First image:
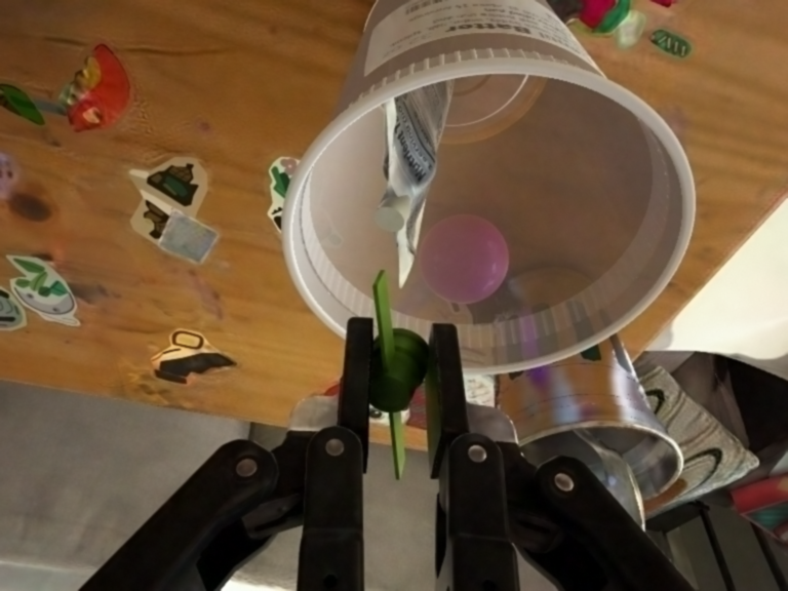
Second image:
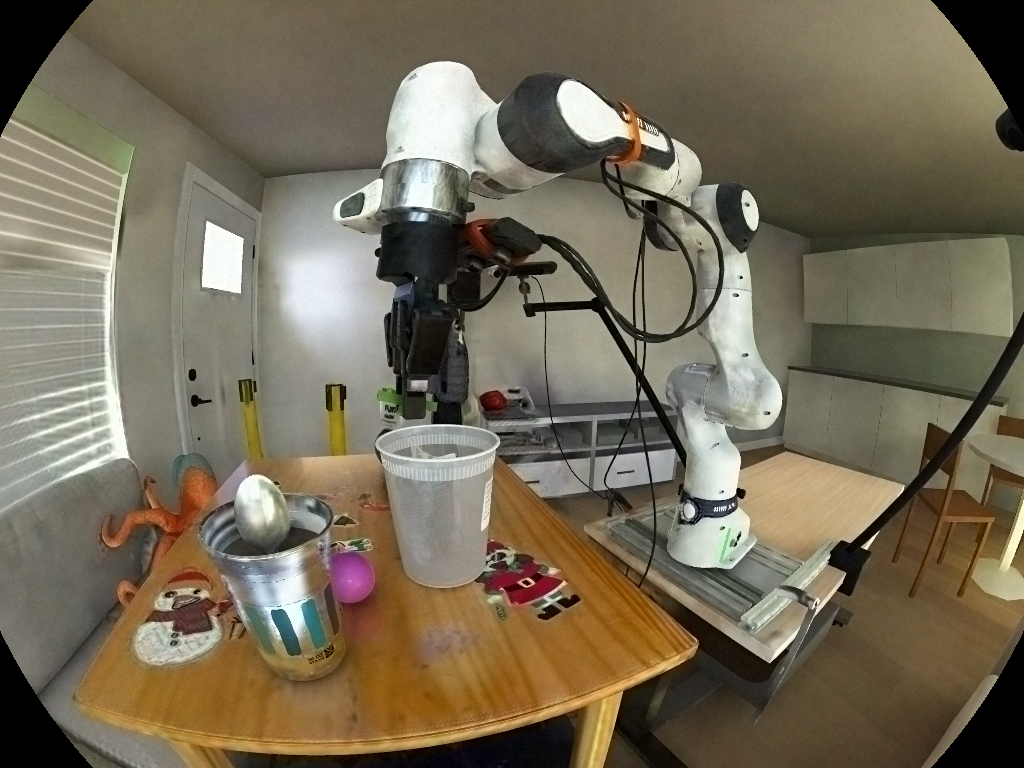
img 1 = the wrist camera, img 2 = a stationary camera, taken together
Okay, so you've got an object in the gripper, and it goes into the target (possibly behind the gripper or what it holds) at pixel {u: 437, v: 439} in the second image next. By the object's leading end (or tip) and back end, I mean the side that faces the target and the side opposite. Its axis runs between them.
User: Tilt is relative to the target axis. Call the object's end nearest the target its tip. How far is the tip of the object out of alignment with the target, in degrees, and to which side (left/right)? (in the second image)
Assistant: 11 degrees, left

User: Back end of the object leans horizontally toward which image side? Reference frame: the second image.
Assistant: Right

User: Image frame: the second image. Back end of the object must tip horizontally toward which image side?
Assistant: Left

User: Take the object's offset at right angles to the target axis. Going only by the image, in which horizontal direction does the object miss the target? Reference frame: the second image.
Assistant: Leftward

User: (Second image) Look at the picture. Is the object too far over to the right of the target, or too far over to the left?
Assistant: left

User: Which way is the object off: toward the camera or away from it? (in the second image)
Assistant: Away from the camera, 13.6 mm.

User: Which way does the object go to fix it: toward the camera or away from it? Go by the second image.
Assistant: Toward the camera, 13.6 mm.

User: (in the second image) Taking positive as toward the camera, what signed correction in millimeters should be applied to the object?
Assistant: +13.6 mm

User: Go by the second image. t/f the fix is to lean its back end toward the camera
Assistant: true

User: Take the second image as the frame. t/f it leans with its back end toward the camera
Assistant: false
